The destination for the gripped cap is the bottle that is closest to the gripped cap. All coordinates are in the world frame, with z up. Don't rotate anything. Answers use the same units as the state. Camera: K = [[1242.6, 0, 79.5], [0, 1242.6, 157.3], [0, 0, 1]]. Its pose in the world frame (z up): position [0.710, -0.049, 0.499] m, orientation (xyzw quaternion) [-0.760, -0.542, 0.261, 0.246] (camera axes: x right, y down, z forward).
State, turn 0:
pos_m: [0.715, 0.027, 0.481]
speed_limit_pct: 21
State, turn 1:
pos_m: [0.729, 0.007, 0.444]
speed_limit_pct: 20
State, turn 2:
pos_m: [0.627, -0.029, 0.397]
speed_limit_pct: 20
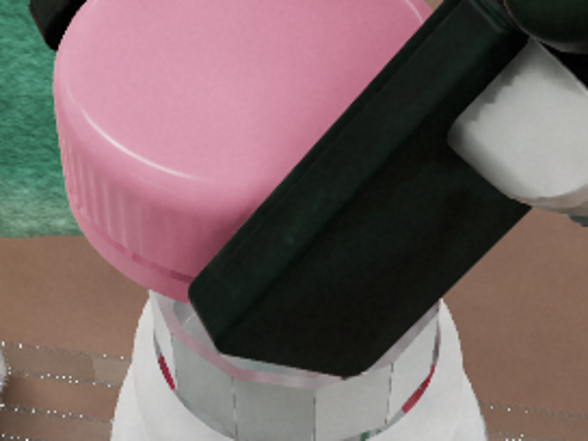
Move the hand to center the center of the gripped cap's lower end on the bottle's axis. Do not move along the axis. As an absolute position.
[0.630, -0.025, 0.397]
